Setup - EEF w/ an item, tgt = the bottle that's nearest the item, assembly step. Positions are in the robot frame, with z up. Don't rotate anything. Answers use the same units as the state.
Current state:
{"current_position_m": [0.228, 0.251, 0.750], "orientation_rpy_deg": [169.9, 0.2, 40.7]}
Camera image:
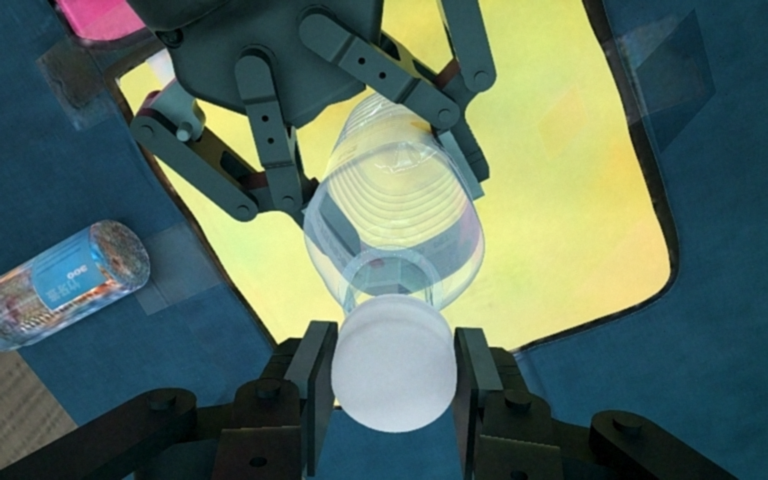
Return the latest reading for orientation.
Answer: [169.9, 0.2, 40.7]
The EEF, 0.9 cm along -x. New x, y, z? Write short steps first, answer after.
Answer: Now at [0.228, 0.251, 0.750]
Move by [-0.009, 0.000, 0.000]
x: 0.228 - 0.009 = 0.219
y: 0.251 + 0.000 = 0.251
z: 0.750 + 0.000 = 0.750
Final answer: [0.219, 0.251, 0.750]
